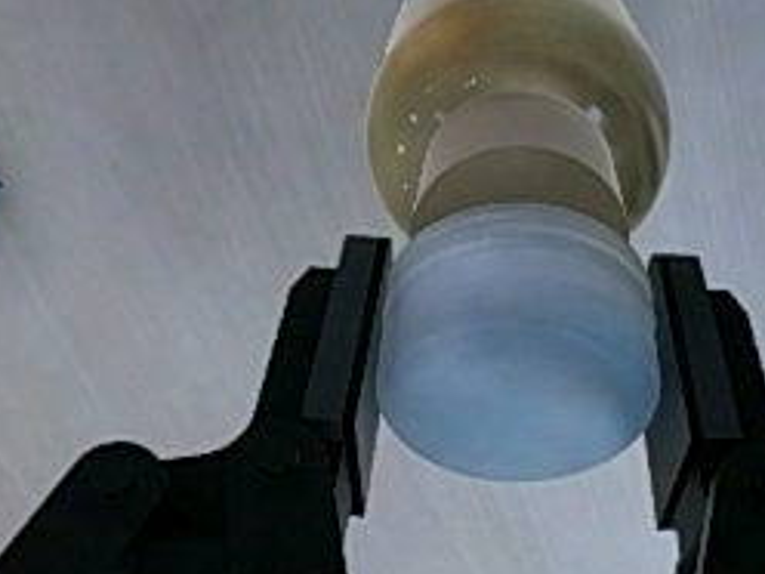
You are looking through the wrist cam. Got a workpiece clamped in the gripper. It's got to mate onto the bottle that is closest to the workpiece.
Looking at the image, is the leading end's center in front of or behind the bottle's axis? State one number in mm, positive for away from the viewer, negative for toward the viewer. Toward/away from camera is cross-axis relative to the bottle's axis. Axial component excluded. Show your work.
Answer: Leading end at [517, 305], bottle at [519, 247]
Gap along the axis ≈ 8.1 mm
Pushed straight on, it lands at [517, 277]
Its miss has a component of 29.9 px away from the viewer
Scale that way ≈ 5.34 px/mm
Offset = 29.9 / 5.34 = 5.6 mm
Final answer: 5.6

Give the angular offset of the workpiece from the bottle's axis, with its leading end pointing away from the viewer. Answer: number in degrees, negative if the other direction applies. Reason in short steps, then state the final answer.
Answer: Leading end at [517, 305]
20 mm back along its center line: [518, 408]
If it were straight, that would be at [518, 387]
The difference has a component of 23.0 px away from the viewer
At about 5.57 px/mm, that's 23.0 / 5.57 = 4.1 mm
Its tail end leans asin(4.1 / 20) = 12° that way, so its leading end points toward the viewer
Final answer: -12
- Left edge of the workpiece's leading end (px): [384, 304]
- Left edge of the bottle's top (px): [407, 247]
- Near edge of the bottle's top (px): [518, 144]
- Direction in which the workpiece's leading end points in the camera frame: [0.00, -0.55, 0.83]
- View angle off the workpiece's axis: 46 deg
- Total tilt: 12 deg
